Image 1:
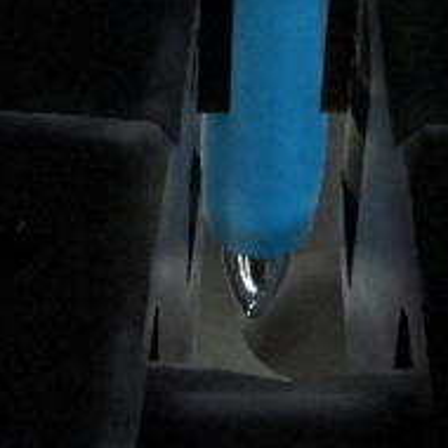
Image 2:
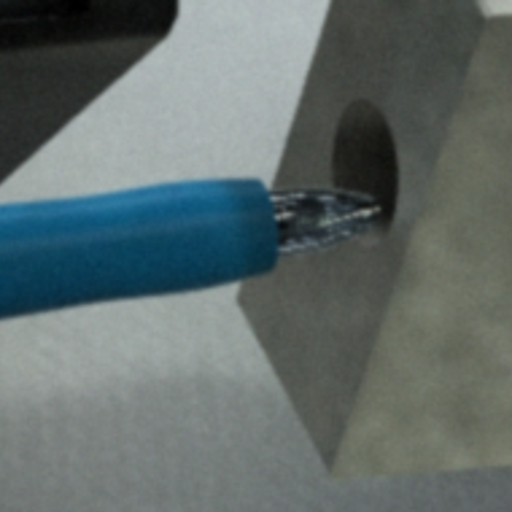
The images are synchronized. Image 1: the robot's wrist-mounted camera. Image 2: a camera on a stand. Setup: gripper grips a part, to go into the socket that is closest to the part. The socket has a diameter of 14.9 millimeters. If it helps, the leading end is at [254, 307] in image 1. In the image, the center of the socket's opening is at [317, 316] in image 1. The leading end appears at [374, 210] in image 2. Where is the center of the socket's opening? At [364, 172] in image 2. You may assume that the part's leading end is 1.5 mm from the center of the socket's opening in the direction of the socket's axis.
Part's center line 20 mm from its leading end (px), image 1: [261, 160]
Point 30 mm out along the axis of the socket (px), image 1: [329, 118]
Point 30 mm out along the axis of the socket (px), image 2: [94, 188]
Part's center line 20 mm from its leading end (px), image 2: [188, 236]
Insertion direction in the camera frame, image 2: [0.90, -0.08, 0.43]
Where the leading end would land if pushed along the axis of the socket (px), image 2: [387, 209]
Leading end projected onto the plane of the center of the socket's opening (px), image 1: [254, 316]
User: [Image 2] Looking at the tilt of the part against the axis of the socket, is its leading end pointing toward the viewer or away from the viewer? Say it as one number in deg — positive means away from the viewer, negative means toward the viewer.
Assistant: -5
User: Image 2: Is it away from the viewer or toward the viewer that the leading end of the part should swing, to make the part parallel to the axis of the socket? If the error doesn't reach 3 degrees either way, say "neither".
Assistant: Away
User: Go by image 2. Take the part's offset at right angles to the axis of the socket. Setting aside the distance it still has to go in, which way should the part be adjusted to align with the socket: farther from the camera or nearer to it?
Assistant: Farther
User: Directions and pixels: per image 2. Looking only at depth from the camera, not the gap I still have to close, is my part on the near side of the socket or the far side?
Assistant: It's on the near side.
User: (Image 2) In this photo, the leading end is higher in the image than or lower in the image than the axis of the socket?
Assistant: Lower
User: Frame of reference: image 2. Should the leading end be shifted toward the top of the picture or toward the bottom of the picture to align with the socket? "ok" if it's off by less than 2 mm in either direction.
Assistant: Up
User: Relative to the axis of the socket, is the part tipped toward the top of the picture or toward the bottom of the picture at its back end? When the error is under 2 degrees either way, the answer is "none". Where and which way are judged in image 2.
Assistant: Down
